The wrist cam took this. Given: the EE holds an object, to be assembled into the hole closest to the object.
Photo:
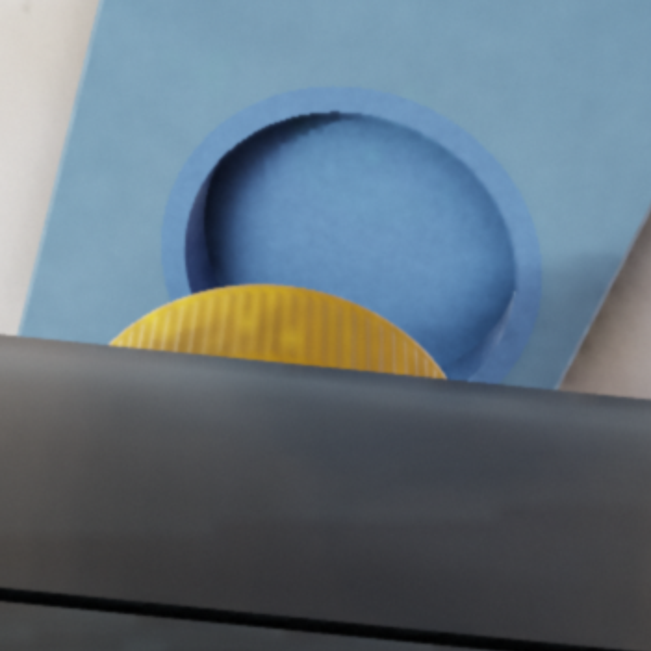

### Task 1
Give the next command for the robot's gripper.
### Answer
Swing the object's back end 10° left and 5° to the far side, pivoting on its leading end. Move the object 2.8 mm to the far side. Then guide it straight in.
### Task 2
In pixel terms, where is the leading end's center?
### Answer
[266, 465]
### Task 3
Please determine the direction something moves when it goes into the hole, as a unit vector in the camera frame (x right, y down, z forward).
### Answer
[0.26, -0.53, 0.81]
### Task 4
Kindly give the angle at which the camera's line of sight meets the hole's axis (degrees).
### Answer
29°
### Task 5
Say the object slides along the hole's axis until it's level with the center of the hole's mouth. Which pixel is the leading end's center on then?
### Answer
[360, 249]
